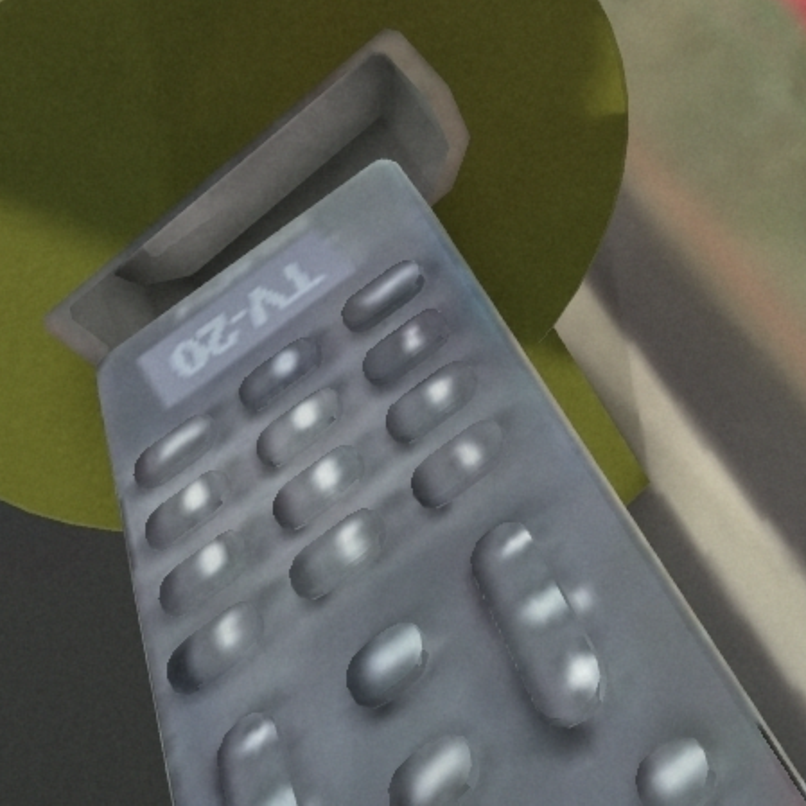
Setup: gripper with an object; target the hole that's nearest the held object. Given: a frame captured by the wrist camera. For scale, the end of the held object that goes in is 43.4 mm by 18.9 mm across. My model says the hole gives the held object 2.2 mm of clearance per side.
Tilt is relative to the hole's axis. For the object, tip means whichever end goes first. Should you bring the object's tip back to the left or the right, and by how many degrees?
The left, 2°

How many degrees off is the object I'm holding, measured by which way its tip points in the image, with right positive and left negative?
2°

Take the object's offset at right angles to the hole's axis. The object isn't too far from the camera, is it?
Yes, it is.

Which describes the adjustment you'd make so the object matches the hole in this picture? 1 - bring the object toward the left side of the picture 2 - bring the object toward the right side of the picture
2

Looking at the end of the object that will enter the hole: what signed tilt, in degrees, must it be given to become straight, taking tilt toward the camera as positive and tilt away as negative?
10°

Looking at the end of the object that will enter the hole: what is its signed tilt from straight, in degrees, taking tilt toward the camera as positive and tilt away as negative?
-10°

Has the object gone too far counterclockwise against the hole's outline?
No

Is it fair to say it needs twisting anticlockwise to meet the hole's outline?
Yes

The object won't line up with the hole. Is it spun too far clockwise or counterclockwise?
It's spun 6° too far clockwise.
